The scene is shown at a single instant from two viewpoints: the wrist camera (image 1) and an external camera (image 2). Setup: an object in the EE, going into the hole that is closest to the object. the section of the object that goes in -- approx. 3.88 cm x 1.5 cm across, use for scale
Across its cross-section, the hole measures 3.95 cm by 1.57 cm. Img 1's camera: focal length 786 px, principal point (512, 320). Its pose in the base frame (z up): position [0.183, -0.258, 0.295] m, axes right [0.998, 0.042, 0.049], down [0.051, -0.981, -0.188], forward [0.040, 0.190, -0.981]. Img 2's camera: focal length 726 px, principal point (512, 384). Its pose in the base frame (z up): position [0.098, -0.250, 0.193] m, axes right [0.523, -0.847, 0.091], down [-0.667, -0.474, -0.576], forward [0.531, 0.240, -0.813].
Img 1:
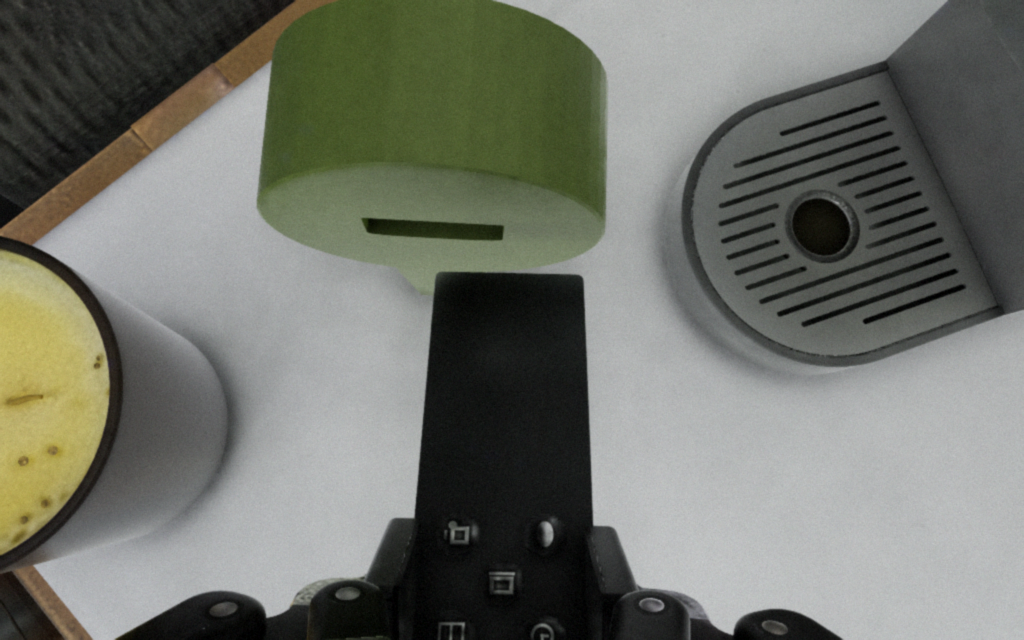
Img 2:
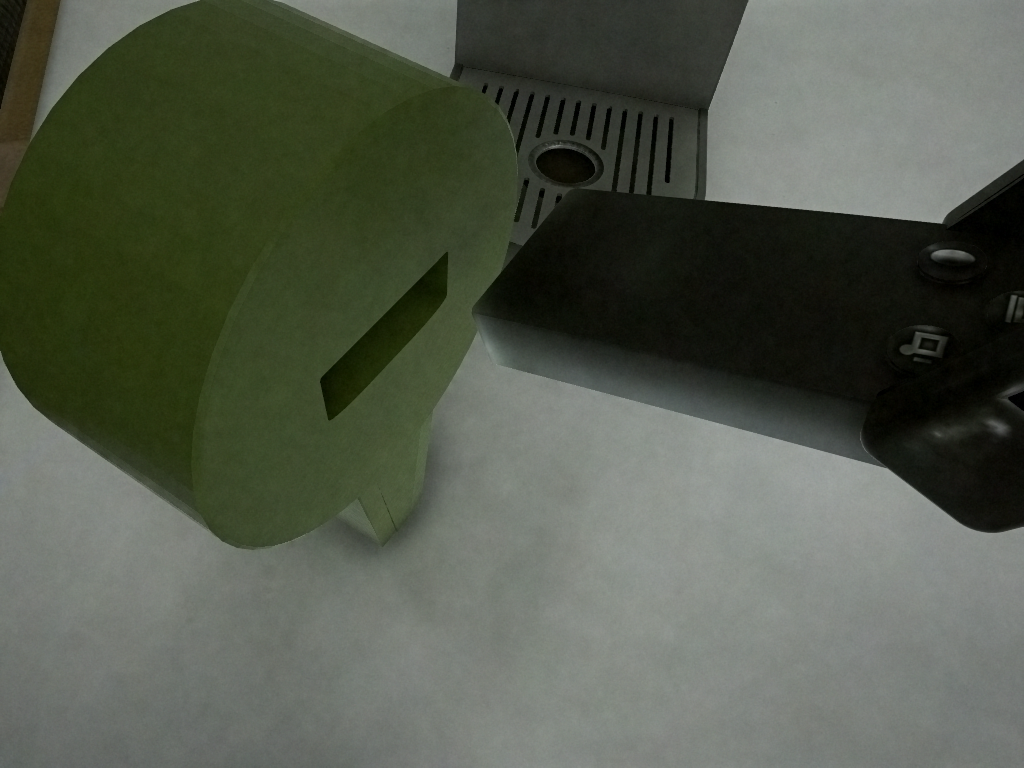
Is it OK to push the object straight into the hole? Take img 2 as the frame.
Not yet. Swing the object's rear end 13° down in the image and 17° away from the camera, pivoting on its leading end. Roll it 3° clockwise, as seen from its rear end. Shift the object 0.0237 m down in the image and 0.0048 m towards the camera. Then slide it straight in.
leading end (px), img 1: (509, 287)
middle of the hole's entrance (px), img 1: (434, 230)
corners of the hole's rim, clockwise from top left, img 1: (360, 217), (504, 225), (502, 241), (368, 234)
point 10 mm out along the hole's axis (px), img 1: (431, 264)
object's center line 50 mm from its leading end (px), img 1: (504, 463)
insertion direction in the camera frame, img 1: [0.04, -0.98, 0.19]
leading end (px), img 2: (531, 274)
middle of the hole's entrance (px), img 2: (390, 335)
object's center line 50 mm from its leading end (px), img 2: (791, 323)
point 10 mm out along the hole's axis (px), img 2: (432, 359)
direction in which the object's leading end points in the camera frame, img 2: [-0.82, -0.23, 0.52]
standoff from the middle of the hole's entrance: 0.0182 m
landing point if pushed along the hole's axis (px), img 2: (454, 235)
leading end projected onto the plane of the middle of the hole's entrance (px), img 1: (512, 223)

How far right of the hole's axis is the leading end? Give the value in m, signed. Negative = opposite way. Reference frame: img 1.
0.0216
